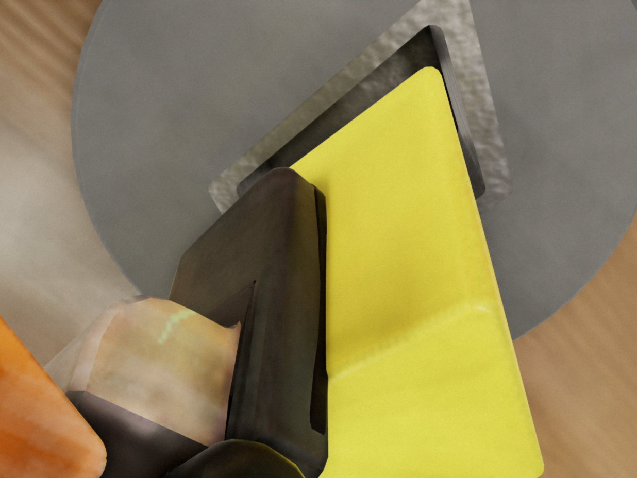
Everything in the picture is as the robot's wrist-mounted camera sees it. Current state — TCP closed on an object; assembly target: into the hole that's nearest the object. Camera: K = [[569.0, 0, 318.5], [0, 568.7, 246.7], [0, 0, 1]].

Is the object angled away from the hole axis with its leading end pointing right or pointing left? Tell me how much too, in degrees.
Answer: right, 2°
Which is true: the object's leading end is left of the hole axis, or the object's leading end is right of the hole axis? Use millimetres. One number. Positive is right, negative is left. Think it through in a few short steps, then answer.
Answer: Leading end at [350, 221], hole at [360, 191]
Gap along the axis ≈ 8.3 mm
Pushed straight in, it lands at [349, 194]
Its miss has a component of 11.5 px left
Scale that way ≈ 6.04 px/mm
Offset = 11.5 / 6.04 = 1.9 mm
=> -1.9
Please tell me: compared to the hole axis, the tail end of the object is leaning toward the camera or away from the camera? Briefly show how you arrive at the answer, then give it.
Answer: If it were straight, the object would be seen about 32° from end-on
It's seen about 39° from end-on
Its tail end leans 39 - 32 = 7° away from the camera, so its leading end points toward the camera
=> away
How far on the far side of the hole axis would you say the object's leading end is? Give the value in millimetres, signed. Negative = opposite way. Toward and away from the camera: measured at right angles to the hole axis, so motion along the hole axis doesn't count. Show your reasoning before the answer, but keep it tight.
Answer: Leading end at [350, 221], hole at [360, 191]
Gap along the axis ≈ 8.3 mm
Pushed straight in, it lands at [349, 194]
Its miss has a component of 1.8 px away from the camera
Scale that way ≈ 5.25 px/mm
Offset = 1.8 / 5.25 = 0.3 mm
=> 0.3
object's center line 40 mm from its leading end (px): [348, 469]
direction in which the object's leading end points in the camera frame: [0.05, -0.67, 0.74]
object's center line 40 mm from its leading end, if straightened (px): [362, 442]
